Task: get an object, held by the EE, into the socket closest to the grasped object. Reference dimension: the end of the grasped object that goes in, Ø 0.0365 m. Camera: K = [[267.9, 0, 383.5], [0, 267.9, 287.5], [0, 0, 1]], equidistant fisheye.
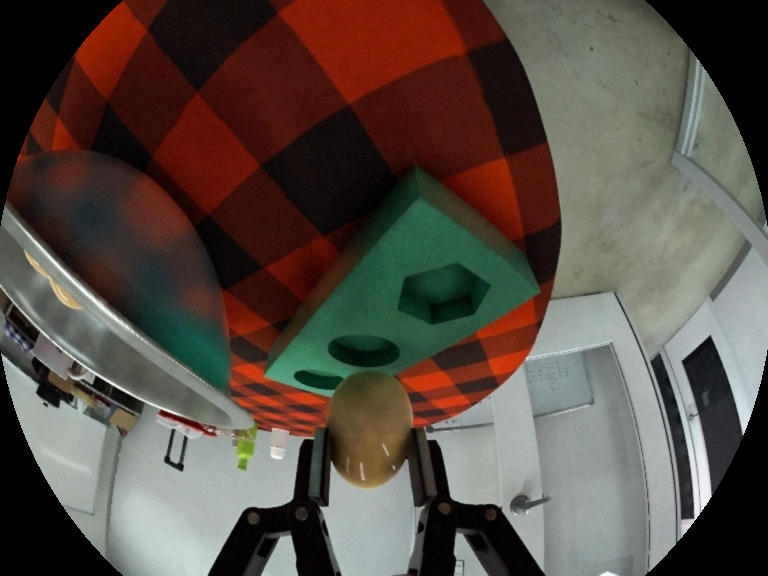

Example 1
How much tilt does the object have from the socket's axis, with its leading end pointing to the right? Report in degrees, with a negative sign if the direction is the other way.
0

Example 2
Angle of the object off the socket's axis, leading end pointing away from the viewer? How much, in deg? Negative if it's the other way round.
-19

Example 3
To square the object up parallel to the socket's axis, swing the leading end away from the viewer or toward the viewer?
Away

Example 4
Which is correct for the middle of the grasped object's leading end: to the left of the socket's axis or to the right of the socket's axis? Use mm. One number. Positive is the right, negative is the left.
5.6

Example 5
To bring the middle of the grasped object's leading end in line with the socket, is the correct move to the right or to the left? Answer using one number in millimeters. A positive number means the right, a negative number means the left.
-5.6
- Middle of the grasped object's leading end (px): (373, 369)
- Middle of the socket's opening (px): (363, 352)
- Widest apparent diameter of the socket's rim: 73 px
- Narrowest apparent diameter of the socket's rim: 32 px
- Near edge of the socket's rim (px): (364, 334)
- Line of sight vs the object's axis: 86 degrees
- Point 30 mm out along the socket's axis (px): (359, 405)
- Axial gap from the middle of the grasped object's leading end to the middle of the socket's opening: 9.6 mm
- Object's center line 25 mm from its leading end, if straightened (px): (370, 415)
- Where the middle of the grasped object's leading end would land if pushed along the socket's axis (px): (373, 353)
